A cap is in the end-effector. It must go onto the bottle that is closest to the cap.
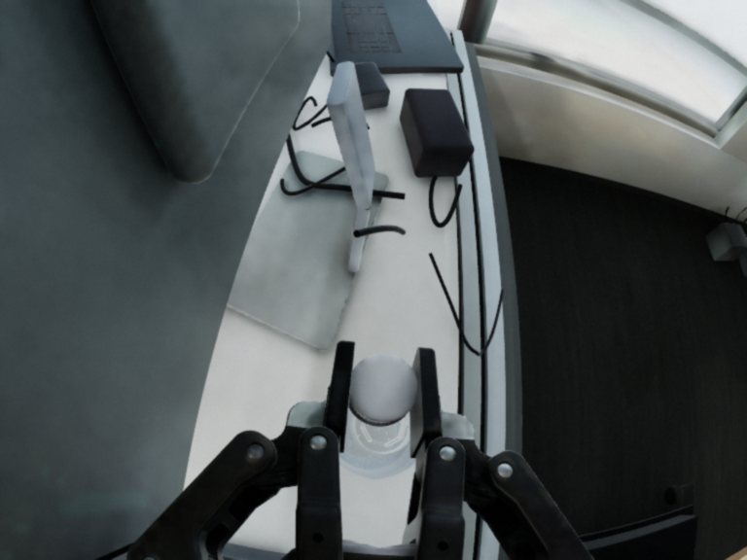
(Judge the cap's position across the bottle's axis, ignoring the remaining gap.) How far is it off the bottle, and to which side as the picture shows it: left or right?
4.5 mm to the left
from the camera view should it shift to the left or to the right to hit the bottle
to the right
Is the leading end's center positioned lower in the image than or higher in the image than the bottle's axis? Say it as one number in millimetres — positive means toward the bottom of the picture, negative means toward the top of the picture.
-12.1
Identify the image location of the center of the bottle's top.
(384, 424)
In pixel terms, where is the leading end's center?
(379, 392)
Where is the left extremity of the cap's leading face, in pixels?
(345, 392)
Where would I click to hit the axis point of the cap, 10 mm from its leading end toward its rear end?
(382, 389)
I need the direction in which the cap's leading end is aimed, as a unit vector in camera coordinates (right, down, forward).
[-0.07, 0.42, 0.90]
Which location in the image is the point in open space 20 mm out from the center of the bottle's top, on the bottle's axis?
(389, 423)
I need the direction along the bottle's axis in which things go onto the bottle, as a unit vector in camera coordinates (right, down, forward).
[-0.07, 0.41, 0.91]
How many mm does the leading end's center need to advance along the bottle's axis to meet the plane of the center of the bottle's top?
Can't tell exactly from nearly end-on: probably 12 to 30 mm. A side view would help.
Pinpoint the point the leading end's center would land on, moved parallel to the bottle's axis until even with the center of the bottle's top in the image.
(374, 399)
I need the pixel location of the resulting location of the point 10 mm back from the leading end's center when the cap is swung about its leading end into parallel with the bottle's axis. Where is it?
(382, 389)
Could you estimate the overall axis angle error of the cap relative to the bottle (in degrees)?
0.7
